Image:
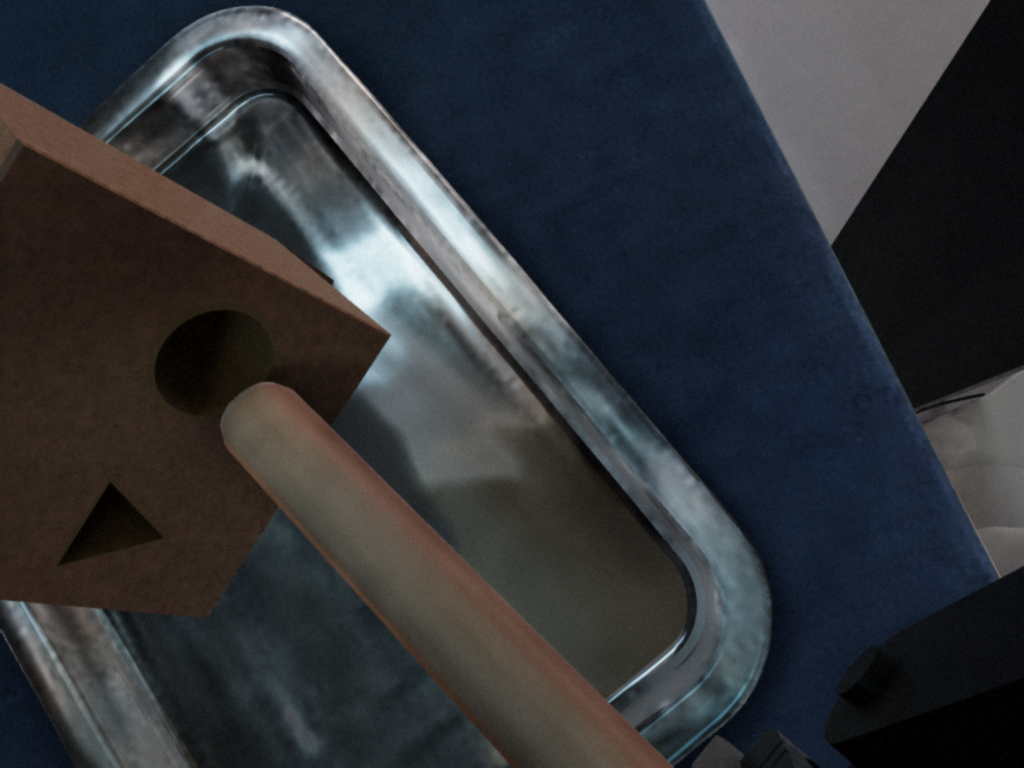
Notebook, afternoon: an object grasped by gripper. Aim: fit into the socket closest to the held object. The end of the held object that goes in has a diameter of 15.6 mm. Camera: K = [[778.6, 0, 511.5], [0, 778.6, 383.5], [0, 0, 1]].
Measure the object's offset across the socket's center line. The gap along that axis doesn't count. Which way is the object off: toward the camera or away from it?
Away from the camera, 7.9 mm.
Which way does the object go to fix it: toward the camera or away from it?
Toward the camera, 7.9 mm.
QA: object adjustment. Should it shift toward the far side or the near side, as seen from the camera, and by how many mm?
Near side, 7.9 mm
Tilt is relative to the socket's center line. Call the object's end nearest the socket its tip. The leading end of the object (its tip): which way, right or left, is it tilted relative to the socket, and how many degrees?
Left, 3°
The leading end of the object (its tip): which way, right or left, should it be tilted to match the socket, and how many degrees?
Right, 3°
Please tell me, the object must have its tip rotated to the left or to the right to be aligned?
To the right.
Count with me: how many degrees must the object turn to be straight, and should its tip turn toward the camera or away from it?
14 degrees, away from the camera.
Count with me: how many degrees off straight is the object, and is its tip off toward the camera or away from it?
14 degrees, toward the camera.
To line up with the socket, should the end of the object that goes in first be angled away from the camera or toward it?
away
